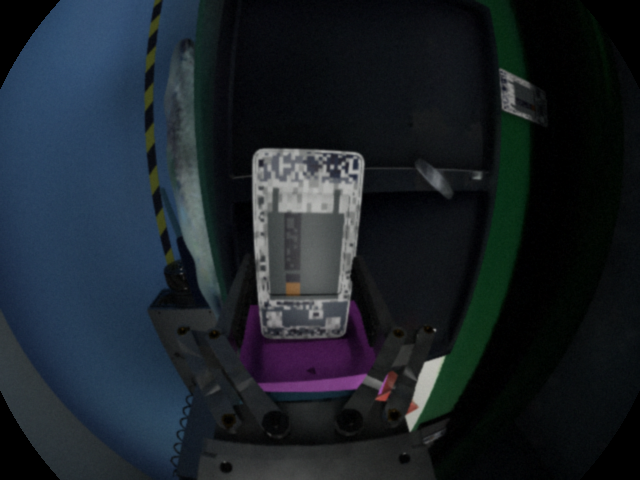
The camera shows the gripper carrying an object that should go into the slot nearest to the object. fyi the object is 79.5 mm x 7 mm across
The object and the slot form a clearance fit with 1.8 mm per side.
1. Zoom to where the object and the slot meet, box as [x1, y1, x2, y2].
[190, 80, 490, 380]
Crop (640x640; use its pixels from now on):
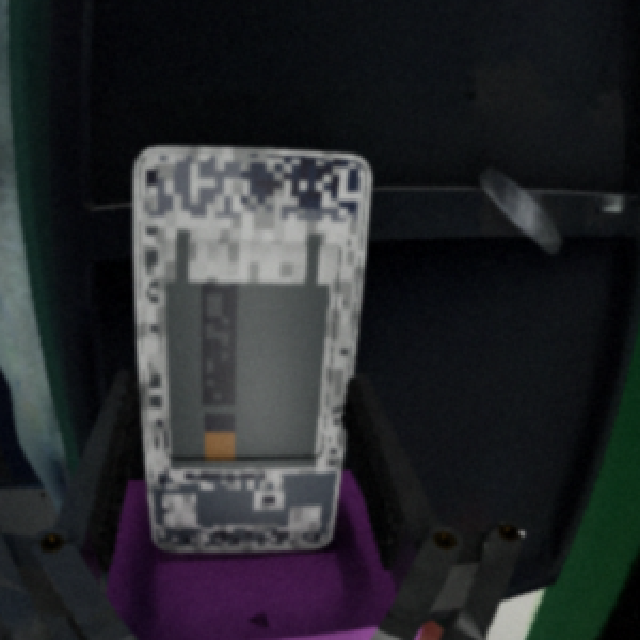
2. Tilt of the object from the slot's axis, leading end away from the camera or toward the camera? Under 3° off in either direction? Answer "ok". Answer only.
ok
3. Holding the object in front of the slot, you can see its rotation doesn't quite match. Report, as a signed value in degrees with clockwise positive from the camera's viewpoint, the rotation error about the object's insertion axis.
+3 degrees
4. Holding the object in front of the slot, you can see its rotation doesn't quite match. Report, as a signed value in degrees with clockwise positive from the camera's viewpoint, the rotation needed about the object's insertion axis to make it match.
-3 degrees
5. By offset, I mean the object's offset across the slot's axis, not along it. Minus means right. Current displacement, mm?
2.2 mm
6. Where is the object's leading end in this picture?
(242, 547)
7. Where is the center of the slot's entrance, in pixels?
(247, 551)
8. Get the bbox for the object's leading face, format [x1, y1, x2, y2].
[162, 540, 323, 553]
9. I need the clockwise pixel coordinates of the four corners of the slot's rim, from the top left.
(155, 546), (334, 536), (340, 550), (154, 562)
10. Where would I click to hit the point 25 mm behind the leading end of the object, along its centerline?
(243, 504)
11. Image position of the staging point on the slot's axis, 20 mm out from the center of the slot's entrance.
(248, 517)
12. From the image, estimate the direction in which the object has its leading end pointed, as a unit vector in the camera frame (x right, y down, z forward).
[-0.05, 0.94, 0.34]
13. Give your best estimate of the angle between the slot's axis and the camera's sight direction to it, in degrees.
48°
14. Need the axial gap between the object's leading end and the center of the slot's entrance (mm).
2.0 mm
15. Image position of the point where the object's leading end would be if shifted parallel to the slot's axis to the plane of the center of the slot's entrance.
(242, 550)
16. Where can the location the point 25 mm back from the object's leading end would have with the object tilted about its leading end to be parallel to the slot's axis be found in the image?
(242, 504)
